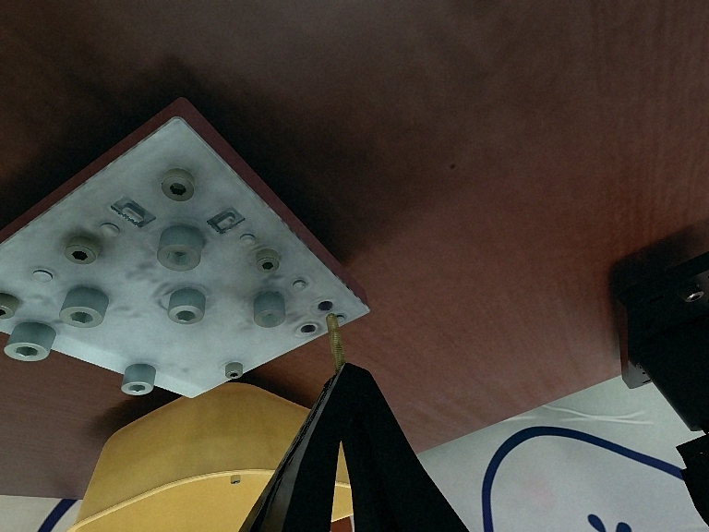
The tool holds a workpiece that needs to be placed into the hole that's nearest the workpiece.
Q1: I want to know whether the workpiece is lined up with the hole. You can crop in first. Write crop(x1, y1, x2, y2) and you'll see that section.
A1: crop(280, 250, 390, 360)
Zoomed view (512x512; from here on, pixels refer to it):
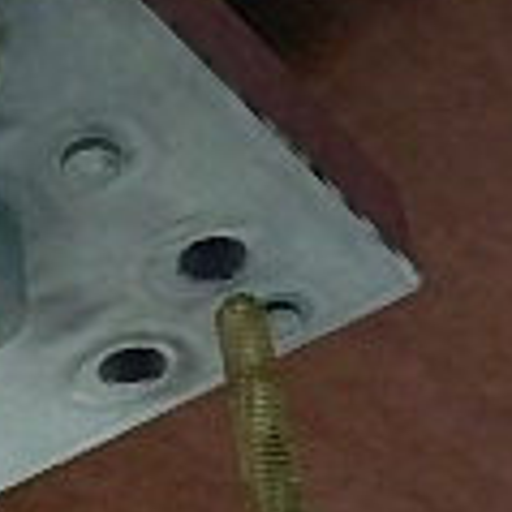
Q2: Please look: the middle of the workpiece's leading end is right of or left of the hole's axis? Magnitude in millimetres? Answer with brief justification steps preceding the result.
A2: Leading end at [238, 304], hole at [212, 260]
Gap along the axis ≈ 3.7 mm
Pushed straight in, it lands at [232, 272]
Its miss has a component of 17.3 px right
Scale that way ≈ 10.66 px/mm
Offset = 17.3 / 10.66 = 1.6 mm
Answer: Right, 1.6 mm
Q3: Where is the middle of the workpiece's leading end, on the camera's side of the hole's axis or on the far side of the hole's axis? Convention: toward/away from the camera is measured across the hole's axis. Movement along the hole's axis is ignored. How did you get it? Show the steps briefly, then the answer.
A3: Leading end at [238, 304], hole at [212, 260]
Gap along the axis ≈ 3.7 mm
Pushed straight in, it lands at [232, 272]
Its miss has a component of 15.4 px away from the camera
Scale that way ≈ 6.31 px/mm
Offset = 15.4 / 6.31 = 2.4 mm
Answer: Far side
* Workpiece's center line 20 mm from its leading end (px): [274, 492]
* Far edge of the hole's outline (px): [216, 281]
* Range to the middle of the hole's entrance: 16.3 cm
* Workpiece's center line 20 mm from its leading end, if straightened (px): [274, 493]
